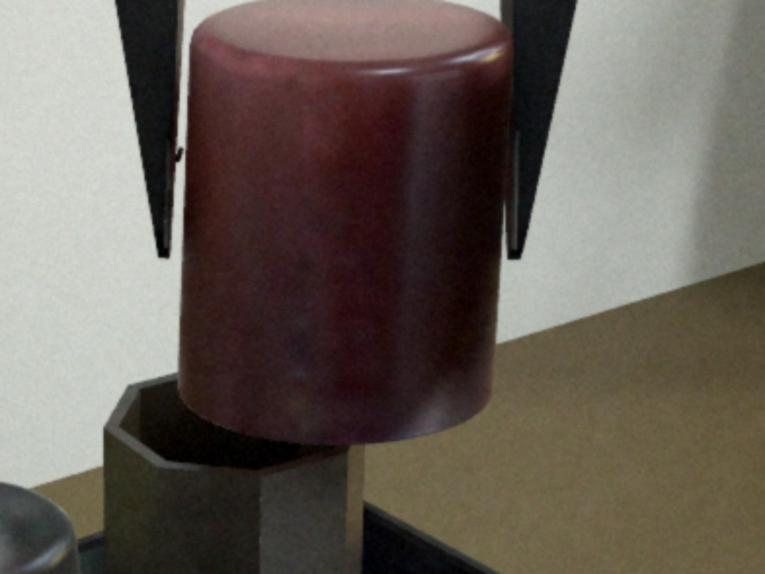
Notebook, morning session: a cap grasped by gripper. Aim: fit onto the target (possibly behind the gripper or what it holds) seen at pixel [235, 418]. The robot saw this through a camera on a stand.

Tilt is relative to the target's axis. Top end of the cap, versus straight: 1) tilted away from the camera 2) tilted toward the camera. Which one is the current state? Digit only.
1

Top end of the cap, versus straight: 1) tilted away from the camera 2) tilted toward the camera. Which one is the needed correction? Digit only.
2

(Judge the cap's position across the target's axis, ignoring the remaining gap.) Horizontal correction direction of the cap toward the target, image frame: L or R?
L

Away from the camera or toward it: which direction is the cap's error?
Toward the camera.

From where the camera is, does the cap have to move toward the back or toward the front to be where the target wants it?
back

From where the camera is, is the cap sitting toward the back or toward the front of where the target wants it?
front
